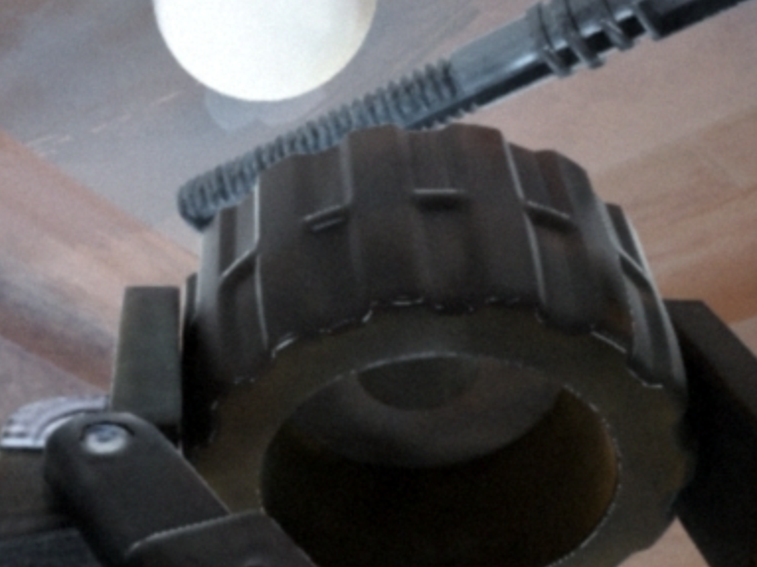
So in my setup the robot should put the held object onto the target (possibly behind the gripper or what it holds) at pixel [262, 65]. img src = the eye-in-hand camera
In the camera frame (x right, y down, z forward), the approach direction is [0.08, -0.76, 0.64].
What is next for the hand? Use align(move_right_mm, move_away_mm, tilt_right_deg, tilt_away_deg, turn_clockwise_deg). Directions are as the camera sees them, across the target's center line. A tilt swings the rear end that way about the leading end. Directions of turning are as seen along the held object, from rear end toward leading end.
align(-19.7, -8.6, -2, 14, 0)
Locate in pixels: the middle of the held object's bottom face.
(407,306)
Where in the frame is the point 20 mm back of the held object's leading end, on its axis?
(424,412)
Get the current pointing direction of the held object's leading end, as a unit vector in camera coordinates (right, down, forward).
[0.08, -0.58, 0.81]
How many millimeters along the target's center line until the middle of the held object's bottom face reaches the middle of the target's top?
40 mm
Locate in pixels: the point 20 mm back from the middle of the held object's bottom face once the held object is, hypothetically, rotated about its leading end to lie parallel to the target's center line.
(417,436)
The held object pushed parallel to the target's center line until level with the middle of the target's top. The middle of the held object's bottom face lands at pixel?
(391,99)
